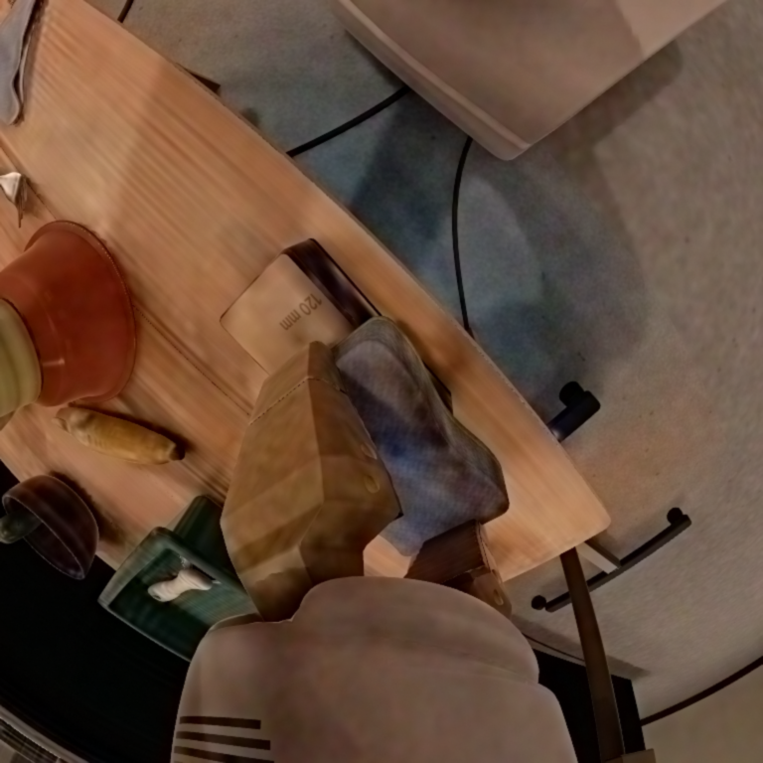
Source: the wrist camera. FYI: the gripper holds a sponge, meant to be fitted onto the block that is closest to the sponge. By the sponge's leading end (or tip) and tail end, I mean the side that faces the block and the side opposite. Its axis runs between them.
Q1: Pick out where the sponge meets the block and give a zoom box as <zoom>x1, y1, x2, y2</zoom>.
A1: <zoom>240, 150, 710, 620</zoom>
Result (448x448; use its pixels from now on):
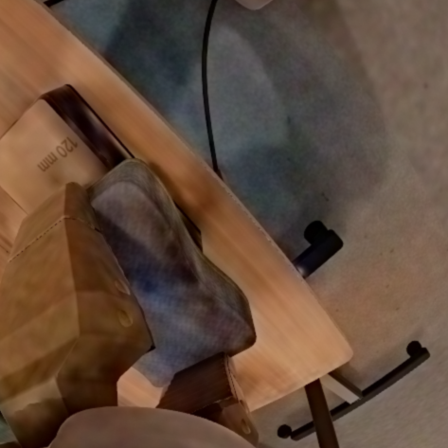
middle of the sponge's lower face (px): (146, 272)
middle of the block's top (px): (91, 217)
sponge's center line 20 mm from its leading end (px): (143, 294)
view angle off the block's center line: 30 degrees
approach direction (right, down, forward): [0.10, -0.46, 0.88]
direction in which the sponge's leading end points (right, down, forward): [0.09, -0.45, 0.89]
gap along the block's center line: 1.7 mm
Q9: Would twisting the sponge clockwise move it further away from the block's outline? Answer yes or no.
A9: Yes
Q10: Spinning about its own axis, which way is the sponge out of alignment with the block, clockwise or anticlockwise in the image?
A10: It's out clockwise.
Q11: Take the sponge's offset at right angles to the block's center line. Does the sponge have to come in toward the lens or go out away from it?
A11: in
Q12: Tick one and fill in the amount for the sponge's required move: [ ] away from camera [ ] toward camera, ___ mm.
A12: Toward camera, 23.6 mm
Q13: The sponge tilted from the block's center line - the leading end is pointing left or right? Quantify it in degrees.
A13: 0 degrees
